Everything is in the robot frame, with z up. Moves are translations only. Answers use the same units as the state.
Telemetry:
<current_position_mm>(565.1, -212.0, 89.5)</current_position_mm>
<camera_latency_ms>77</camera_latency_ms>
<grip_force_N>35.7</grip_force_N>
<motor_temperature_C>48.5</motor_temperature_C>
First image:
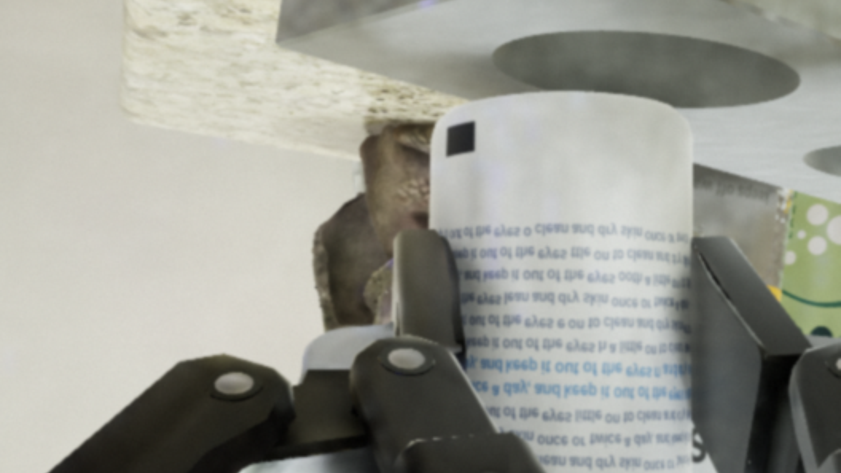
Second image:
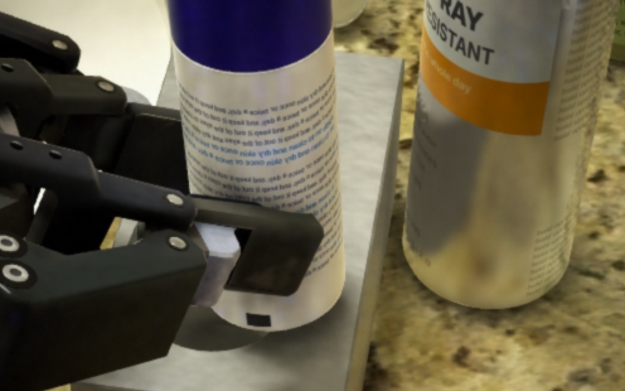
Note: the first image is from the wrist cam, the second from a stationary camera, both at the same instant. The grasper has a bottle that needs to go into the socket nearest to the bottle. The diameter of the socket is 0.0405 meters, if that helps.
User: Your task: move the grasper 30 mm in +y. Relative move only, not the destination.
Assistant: (0.0, 30.0, 0.0)

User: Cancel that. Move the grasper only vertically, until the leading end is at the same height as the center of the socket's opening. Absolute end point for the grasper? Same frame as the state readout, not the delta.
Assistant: (565.1, -212.0, 85.3)

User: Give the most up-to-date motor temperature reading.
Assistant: 48.5 C
